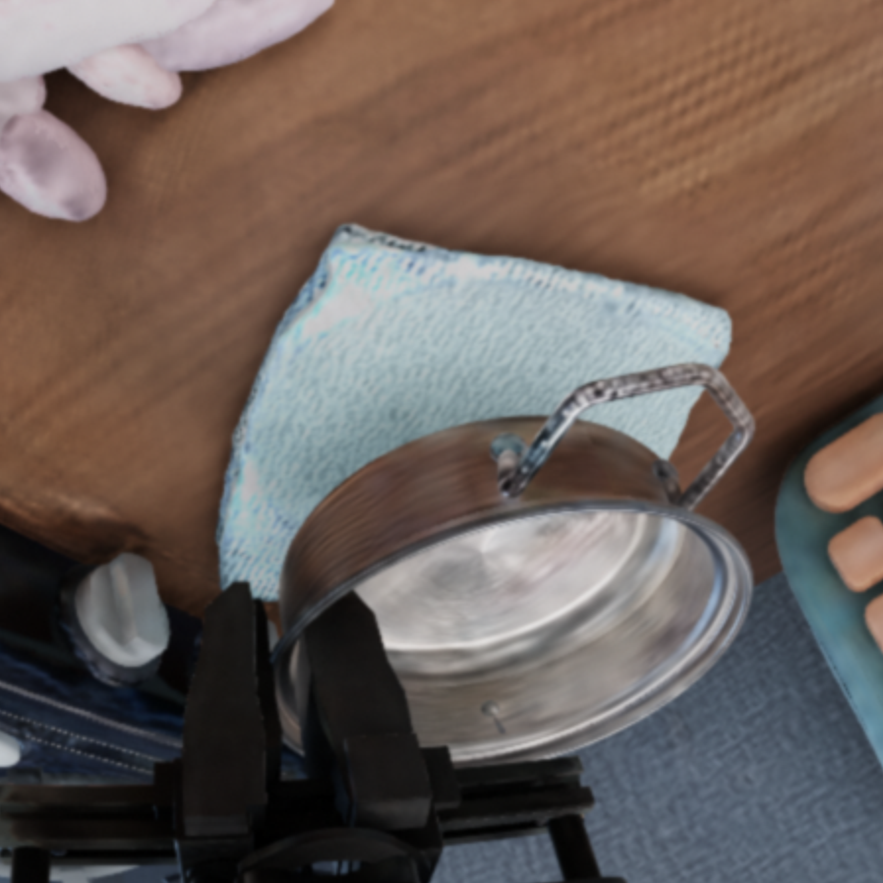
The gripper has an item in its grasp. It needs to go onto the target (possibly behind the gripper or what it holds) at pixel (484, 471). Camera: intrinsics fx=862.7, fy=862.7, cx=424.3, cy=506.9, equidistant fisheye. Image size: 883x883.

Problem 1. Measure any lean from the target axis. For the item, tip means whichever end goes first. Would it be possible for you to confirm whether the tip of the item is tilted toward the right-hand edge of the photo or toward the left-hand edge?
It is tilted toward the right-hand edge.
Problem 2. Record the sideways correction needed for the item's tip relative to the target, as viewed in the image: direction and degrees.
Left, 3°
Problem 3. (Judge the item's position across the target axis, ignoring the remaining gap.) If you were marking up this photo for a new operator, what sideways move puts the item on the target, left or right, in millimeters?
Right, 7.4 mm
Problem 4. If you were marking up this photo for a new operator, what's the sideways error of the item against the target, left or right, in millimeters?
Left, 7.4 mm
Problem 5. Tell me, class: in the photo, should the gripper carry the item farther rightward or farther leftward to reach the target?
It should carry it farther rightward.
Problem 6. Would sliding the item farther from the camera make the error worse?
No
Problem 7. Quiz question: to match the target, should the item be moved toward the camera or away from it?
Away from it
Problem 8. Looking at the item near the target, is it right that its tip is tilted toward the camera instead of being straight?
No
